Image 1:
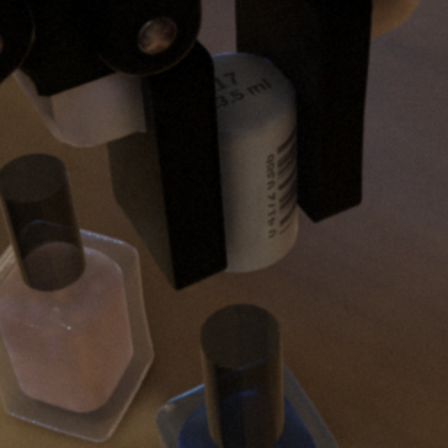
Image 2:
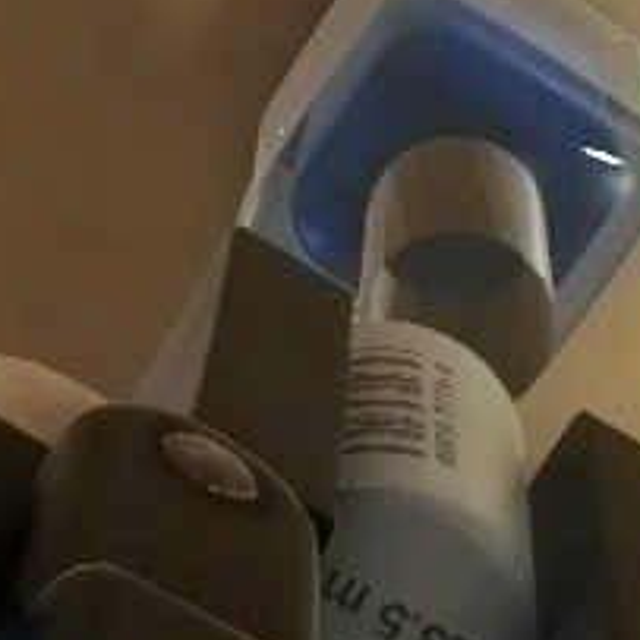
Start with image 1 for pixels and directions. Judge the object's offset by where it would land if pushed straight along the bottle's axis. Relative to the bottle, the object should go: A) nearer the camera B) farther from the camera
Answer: A

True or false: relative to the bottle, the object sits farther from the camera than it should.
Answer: True

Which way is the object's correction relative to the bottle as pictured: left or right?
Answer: Left

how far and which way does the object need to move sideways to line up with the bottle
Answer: 0.9 mm left
